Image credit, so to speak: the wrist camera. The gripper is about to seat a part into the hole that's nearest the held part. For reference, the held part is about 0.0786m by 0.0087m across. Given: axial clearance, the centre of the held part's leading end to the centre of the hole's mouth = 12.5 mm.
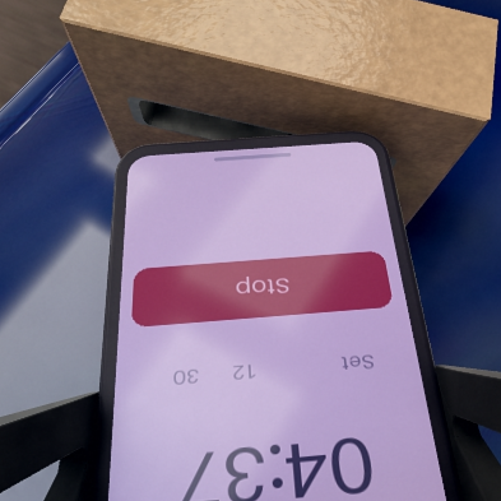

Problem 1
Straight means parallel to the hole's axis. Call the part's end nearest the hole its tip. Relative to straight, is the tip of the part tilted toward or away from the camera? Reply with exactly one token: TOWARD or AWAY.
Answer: AWAY

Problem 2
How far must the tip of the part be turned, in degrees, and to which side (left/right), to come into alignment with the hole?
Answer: 14 degrees, right

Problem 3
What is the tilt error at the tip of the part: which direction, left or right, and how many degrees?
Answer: Left, 14°

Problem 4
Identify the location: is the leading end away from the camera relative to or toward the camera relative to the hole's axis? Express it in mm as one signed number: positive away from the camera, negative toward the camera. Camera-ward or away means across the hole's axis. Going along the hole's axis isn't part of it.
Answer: -14.3

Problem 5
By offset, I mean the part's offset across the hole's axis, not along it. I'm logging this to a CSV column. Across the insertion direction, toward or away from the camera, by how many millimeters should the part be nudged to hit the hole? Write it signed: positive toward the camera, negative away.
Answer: -14.3

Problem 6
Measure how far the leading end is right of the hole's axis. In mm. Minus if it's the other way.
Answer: -2.7

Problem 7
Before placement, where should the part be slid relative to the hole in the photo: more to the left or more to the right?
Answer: It should be slid more to the right.

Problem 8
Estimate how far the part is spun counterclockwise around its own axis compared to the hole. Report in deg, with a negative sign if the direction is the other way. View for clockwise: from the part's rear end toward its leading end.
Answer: 6

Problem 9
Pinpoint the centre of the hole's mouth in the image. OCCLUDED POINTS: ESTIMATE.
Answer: (262, 139)

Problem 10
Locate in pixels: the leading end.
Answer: (252, 144)

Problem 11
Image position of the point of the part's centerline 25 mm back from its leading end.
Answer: (257, 215)

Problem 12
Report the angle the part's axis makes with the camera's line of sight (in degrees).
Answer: 49

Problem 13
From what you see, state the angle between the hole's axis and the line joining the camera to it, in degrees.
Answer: 55

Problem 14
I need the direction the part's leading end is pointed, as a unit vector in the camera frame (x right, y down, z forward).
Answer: [-0.09, -0.91, 0.40]

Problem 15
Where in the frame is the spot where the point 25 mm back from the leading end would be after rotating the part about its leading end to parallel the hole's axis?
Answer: (233, 218)

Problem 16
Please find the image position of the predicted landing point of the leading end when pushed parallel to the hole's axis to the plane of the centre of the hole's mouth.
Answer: (261, 110)
